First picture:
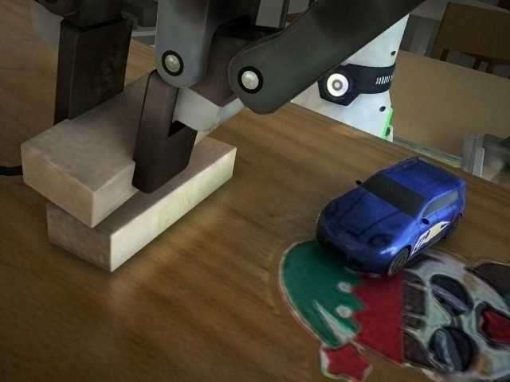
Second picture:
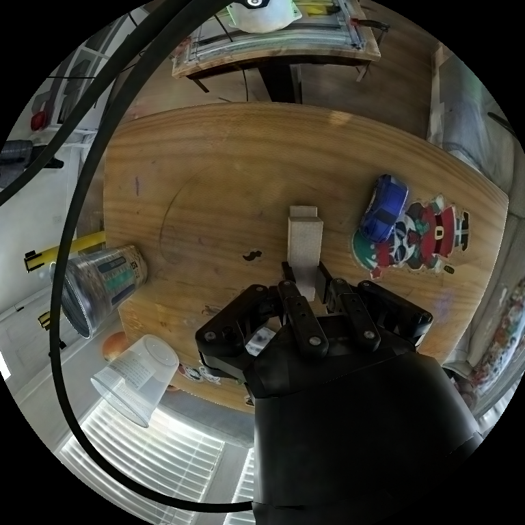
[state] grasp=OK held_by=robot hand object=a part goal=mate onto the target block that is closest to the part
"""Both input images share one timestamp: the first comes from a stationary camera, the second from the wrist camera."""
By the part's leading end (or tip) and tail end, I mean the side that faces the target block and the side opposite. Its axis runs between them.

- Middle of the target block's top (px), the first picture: (156, 170)
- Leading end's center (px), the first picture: (145, 142)
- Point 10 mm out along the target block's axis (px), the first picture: (158, 145)
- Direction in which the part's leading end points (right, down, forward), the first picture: [-0.26, 0.68, 0.69]
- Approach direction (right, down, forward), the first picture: [-0.17, 0.84, 0.51]
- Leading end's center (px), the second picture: (301, 258)
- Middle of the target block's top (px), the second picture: (302, 247)
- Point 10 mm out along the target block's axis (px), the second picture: (302, 250)
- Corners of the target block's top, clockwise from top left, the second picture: (289, 205), (317, 206), (313, 285), (287, 284)
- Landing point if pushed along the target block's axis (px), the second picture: (301, 254)
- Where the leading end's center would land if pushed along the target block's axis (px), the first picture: (143, 176)

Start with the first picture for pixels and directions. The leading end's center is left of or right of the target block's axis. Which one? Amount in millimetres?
Left, 4.3 mm

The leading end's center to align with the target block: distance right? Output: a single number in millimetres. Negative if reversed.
4.3

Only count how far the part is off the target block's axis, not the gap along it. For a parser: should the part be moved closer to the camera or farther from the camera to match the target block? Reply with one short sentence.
It should be moved farther from the camera.

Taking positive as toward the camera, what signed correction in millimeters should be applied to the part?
-4.7 mm

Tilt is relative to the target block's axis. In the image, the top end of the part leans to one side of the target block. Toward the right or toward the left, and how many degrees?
Toward the right, 4°

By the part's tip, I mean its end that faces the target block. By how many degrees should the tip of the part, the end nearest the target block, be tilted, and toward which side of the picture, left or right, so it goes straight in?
4° to the right

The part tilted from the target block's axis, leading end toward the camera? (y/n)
No
